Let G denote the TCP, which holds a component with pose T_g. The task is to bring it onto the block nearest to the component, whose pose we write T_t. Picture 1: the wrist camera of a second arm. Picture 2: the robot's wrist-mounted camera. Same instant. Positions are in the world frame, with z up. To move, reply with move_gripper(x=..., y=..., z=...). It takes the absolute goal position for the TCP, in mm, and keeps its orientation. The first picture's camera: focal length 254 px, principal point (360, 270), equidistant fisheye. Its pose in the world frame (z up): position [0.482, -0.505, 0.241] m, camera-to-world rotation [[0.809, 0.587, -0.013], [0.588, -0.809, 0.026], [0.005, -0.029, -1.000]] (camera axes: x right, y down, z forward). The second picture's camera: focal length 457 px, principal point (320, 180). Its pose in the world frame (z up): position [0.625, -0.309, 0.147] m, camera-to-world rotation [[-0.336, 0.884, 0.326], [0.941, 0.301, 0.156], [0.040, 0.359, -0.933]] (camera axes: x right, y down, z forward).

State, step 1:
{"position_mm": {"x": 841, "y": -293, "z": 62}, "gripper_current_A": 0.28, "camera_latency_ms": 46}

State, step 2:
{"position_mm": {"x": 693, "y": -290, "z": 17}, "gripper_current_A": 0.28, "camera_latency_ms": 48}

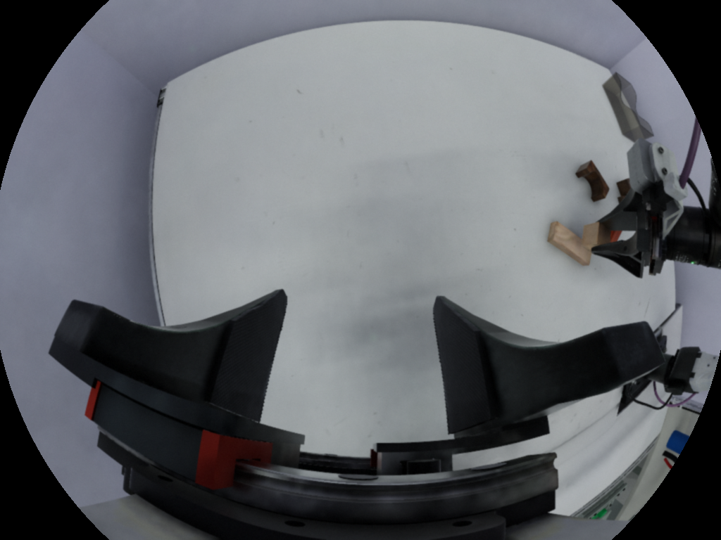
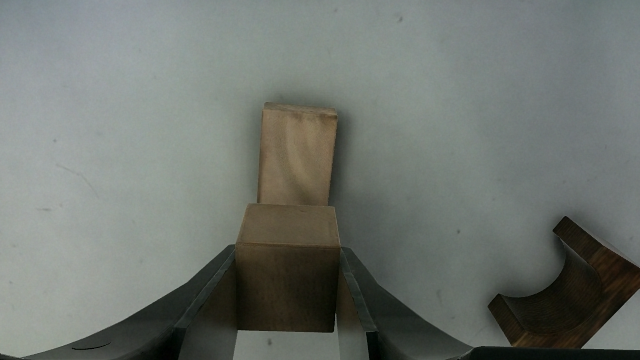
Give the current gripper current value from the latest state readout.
0.28 A
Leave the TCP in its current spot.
move_gripper(x=693, y=-290, z=17)
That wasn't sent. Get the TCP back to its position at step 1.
move_gripper(x=841, y=-293, z=62)
